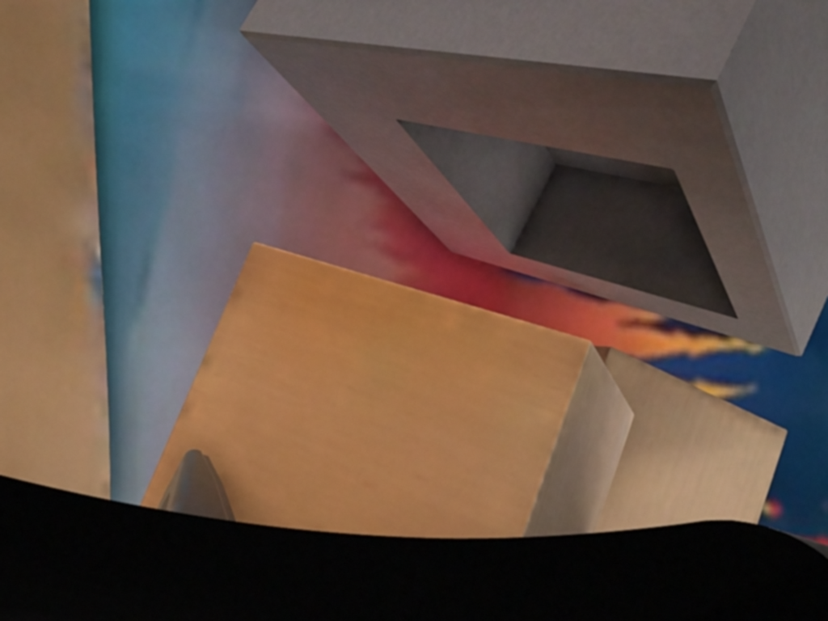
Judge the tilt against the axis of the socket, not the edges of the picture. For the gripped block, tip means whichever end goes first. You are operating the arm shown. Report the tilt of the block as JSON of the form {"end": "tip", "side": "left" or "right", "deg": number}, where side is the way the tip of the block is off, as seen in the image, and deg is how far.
{"end": "tip", "side": "left", "deg": 7}
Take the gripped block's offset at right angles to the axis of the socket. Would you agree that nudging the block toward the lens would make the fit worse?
Yes
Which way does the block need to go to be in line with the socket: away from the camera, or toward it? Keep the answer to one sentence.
It needs to go away from the camera.
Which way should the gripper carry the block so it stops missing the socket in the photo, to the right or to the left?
It should carry it to the right.
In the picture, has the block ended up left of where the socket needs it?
Yes
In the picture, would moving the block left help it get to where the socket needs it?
No
